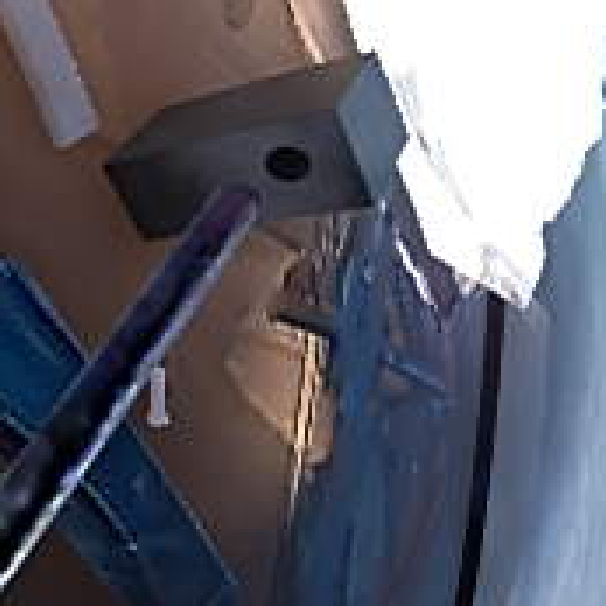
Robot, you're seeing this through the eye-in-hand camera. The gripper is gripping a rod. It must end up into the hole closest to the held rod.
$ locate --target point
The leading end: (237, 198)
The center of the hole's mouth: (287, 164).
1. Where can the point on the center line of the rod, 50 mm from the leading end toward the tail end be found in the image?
(105, 396)
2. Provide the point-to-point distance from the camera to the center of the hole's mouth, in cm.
15.7 cm
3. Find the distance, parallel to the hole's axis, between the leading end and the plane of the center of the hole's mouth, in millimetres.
20.6 mm
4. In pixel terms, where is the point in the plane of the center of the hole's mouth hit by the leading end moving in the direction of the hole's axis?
(279, 143)
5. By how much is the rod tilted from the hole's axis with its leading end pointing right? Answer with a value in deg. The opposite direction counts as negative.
-2
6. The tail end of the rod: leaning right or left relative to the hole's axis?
right
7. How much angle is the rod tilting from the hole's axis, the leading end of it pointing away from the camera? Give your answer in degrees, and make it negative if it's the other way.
3
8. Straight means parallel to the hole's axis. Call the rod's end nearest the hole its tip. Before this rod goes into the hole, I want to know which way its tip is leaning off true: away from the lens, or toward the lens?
Away from the lens
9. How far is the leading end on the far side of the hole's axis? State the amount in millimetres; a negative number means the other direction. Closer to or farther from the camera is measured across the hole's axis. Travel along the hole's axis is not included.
-2.8
